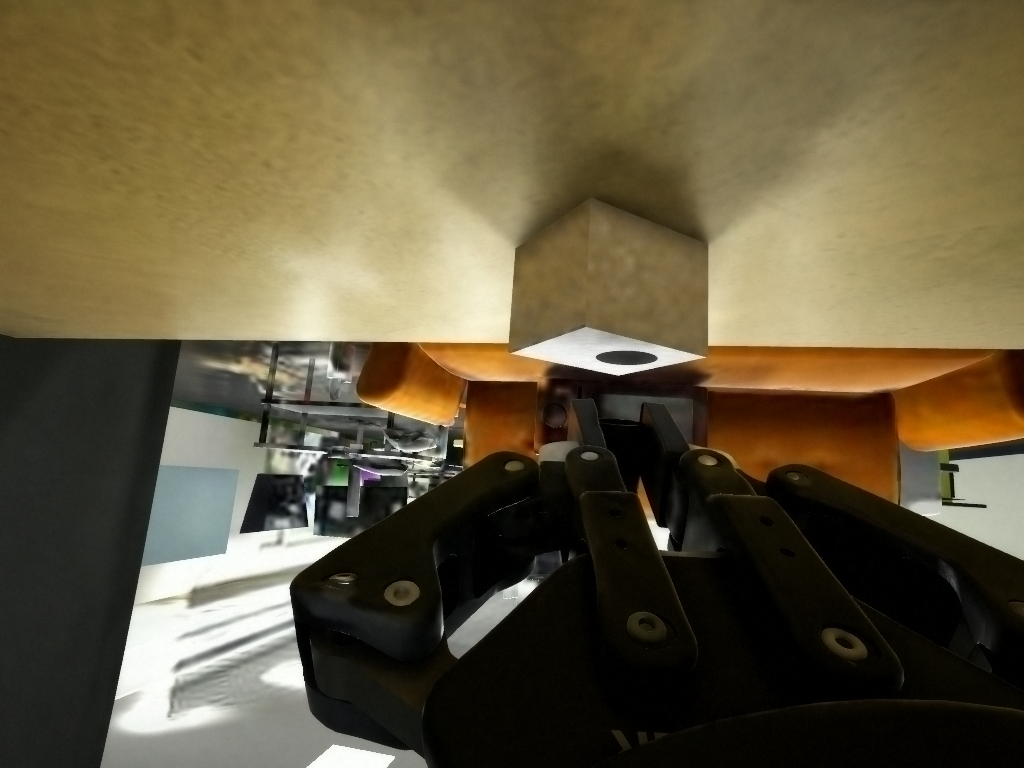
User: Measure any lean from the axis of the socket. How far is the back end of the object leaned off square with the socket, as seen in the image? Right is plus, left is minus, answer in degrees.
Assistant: -2°
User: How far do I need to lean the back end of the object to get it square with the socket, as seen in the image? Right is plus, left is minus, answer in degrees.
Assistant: 2°
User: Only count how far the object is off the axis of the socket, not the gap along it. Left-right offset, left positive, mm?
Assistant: 2.2 mm
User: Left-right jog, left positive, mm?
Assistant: -2.2 mm
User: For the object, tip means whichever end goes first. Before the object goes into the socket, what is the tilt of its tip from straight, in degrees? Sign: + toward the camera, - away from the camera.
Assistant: +14°
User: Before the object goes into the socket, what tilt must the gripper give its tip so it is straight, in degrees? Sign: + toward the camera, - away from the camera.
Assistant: -14°
